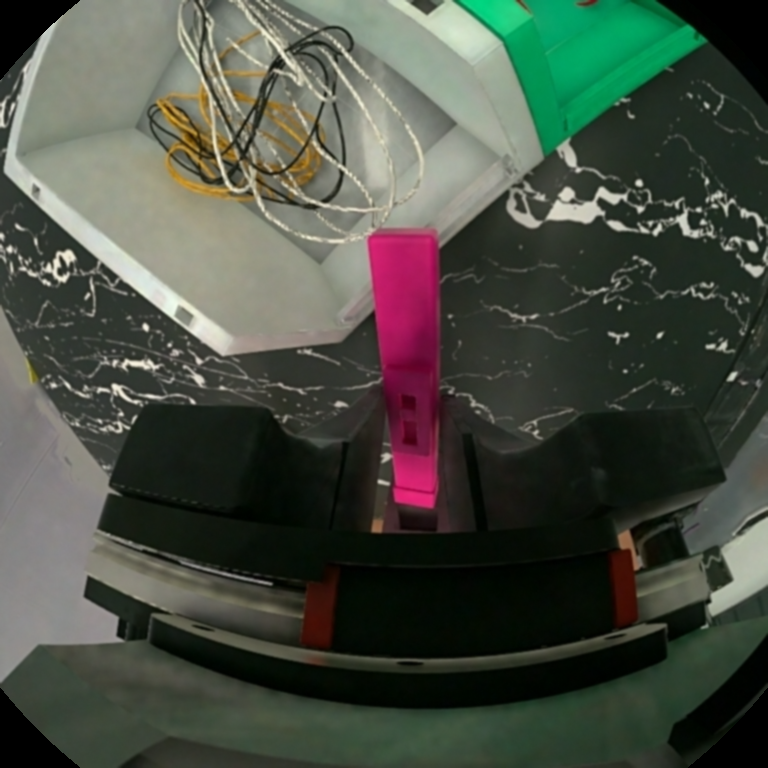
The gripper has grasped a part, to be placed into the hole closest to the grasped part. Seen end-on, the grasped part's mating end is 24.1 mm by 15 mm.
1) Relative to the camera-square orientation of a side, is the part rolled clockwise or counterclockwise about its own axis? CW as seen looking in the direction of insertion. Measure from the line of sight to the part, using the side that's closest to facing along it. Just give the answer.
clockwise
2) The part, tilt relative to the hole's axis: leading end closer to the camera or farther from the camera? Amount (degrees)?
0°
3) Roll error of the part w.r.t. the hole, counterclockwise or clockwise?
clockwise
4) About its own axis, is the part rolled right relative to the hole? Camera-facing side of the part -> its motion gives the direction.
no
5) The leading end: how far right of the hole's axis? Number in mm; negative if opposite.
0.5
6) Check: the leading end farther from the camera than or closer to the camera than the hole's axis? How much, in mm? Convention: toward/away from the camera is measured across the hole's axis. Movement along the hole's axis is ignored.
farther, 5.6 mm
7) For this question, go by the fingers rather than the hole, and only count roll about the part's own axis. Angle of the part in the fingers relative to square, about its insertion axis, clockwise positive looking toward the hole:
+12°
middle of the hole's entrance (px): [416, 518]
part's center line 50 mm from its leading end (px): [415, 443]
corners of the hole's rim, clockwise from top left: [397, 504], [439, 506], [437, 532], [393, 529]
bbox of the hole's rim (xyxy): [393, 504, 439, 532]
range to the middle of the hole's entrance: 22.4 cm
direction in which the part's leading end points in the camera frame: [0.09, 0.77, 0.63]
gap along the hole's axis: 19.4 mm
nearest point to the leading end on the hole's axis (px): [416, 503]
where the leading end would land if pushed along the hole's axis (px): [417, 510]
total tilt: 1°
